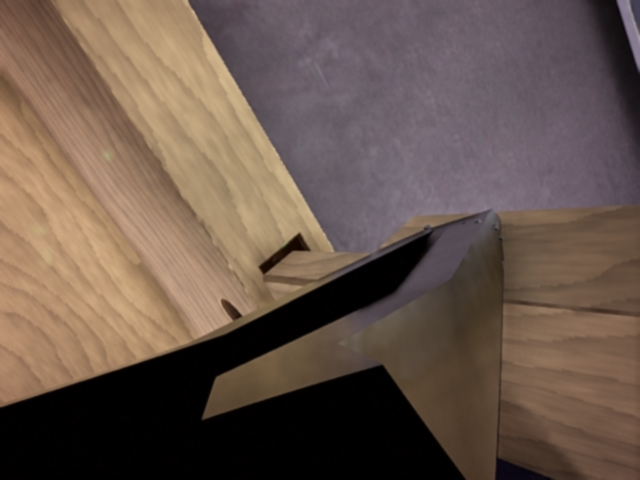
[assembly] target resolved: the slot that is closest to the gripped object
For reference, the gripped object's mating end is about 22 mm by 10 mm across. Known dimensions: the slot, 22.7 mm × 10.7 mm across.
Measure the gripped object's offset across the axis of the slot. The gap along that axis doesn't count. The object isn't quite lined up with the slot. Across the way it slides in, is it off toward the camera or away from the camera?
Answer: toward
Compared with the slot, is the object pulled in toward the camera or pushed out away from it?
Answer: Pulled in
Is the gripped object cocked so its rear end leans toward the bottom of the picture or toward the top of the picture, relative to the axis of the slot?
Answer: up
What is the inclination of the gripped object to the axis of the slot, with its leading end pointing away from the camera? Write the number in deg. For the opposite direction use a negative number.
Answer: 1
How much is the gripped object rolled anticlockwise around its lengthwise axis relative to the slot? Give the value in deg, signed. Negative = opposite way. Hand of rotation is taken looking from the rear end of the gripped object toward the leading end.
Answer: -1
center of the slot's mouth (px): [307, 294]
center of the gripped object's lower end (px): [303, 304]
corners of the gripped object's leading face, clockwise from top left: [258, 277], [293, 248], [344, 330], [312, 360]
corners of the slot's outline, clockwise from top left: [260, 267], [299, 234], [350, 318], [315, 351]
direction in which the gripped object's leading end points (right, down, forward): [-0.54, 0.00, 0.84]
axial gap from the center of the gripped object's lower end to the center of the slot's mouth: 2.3 mm
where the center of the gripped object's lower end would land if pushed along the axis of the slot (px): [297, 303]
